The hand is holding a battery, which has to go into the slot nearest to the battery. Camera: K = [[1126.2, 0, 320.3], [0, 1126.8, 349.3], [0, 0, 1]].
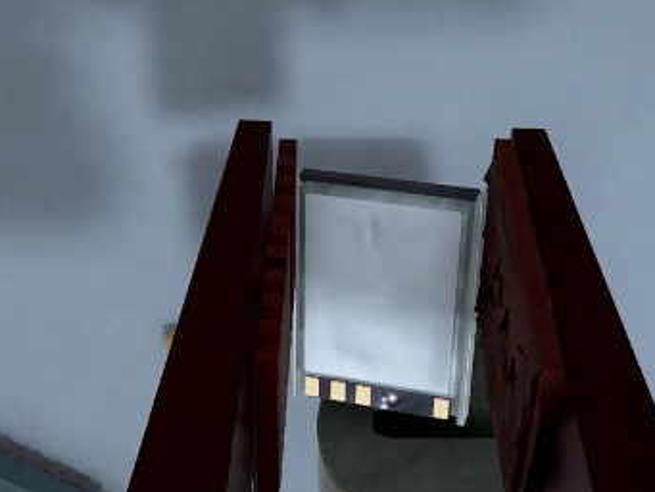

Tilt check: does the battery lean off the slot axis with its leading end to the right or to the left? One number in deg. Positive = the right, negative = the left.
2
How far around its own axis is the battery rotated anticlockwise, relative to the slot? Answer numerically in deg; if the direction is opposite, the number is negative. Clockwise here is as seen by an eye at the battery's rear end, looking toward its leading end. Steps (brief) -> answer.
Across its leading end, its midline runs from (292, 392) to (465, 422)
Matched to the slot, that would run from (288, 405) to (466, 408)
So it's rolled about 17° clockwise
So: -17
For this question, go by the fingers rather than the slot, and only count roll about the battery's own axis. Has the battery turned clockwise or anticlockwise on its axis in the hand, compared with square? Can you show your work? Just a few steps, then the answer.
Across its leading end, its midline runs from (292, 392) to (465, 422)
Square in the fingers, that would run from (288, 404) to (467, 408)
So it's rolled about 16° clockwise
So: Clockwise
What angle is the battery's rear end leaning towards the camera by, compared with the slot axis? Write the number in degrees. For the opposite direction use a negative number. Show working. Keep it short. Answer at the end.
Leading end at (377, 406)
30 mm back along its center line: (387, 190)
If it were straight, that would be at (385, 245)
The difference has a component of 68.7 px further from the camera
At about 6.12 px/mm, that's 68.7 / 6.12 = 11.2 mm
Its rear end leans asin(11.2 / 30) = 22° that way, so its leading end points nearer to the camera
So: -22
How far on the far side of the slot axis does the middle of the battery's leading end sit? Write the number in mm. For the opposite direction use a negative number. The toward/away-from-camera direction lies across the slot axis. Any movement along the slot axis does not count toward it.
-3.2
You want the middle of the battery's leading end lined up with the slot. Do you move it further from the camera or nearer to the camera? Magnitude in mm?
Further, 3.2 mm
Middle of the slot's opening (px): (463, 422)
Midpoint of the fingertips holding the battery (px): (386, 209)
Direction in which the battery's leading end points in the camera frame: [-0.01, 0.88, 0.48]
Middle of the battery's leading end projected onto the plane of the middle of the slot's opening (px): (376, 432)
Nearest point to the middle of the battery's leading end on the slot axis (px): (466, 396)
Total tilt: 22 deg
